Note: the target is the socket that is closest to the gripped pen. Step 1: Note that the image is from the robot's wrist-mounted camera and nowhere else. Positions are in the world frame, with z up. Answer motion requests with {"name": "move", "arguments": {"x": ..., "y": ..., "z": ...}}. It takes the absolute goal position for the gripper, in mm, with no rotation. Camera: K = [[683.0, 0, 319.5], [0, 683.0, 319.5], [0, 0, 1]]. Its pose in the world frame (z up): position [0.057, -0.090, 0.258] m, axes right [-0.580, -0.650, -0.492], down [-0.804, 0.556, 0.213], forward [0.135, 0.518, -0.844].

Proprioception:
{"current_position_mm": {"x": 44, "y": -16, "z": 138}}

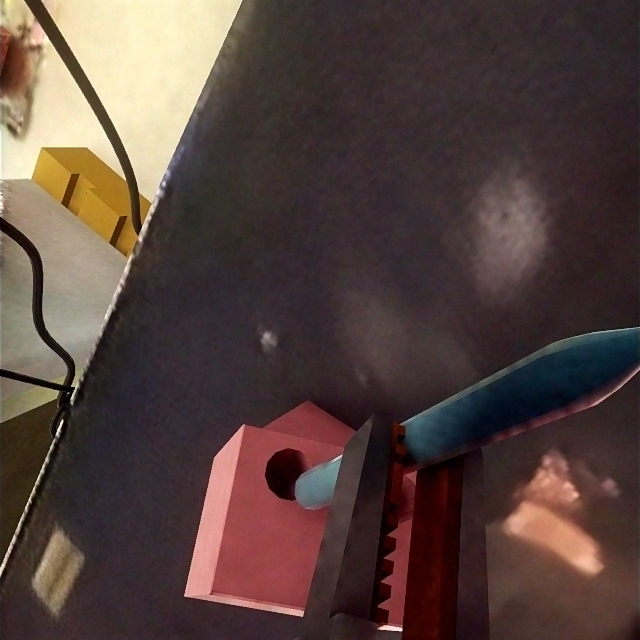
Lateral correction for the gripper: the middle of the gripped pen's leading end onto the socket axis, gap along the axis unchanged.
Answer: {"name": "move", "arguments": {"x": 51, "y": -16, "z": 138}}

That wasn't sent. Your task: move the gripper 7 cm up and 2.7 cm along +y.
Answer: {"name": "move", "arguments": {"x": 44, "y": 11, "z": 208}}
